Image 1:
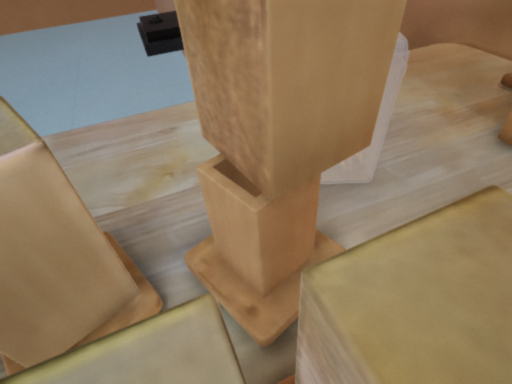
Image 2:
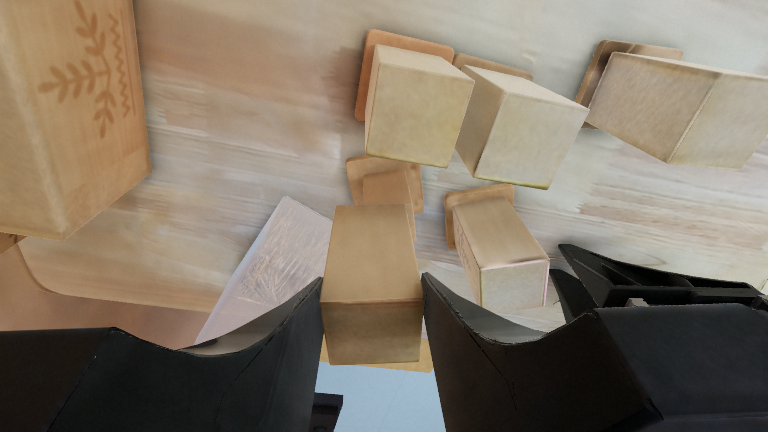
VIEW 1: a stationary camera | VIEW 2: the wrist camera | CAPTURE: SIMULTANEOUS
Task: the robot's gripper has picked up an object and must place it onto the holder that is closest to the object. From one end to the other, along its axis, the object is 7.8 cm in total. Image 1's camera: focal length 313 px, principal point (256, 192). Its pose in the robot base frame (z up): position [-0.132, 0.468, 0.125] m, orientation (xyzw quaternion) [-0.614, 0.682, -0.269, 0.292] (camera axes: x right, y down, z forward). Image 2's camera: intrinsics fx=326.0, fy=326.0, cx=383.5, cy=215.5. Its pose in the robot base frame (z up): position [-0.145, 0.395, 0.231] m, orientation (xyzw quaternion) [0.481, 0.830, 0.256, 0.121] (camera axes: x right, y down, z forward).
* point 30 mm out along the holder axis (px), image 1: (251, 78)
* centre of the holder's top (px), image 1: (258, 164)
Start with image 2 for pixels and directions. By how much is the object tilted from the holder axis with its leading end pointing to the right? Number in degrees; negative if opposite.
-0.1
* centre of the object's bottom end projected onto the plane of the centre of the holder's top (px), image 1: (282, 148)
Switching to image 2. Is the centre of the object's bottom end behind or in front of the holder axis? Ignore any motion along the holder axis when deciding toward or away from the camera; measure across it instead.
behind
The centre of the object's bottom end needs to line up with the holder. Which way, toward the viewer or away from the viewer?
toward
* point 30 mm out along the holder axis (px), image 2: (393, 257)
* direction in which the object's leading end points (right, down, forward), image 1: [0.06, 0.71, 0.70]
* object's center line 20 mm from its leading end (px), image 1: (283, 86)
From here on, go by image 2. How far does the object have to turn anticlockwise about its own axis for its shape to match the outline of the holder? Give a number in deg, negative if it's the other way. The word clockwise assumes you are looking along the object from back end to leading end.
7.6
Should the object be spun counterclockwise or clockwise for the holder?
Counterclockwise
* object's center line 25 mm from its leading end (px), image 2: (372, 258)
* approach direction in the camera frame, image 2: [-0.04, -0.54, 0.84]
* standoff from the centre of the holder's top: 3 mm
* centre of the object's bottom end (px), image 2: (371, 233)
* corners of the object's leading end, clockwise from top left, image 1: (201, 136), (290, 98), (372, 145), (271, 202)
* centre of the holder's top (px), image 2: (390, 227)
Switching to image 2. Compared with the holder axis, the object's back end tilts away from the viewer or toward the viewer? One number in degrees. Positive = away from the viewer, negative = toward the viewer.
-1.4
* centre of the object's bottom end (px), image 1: (282, 140)
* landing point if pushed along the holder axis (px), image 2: (371, 230)
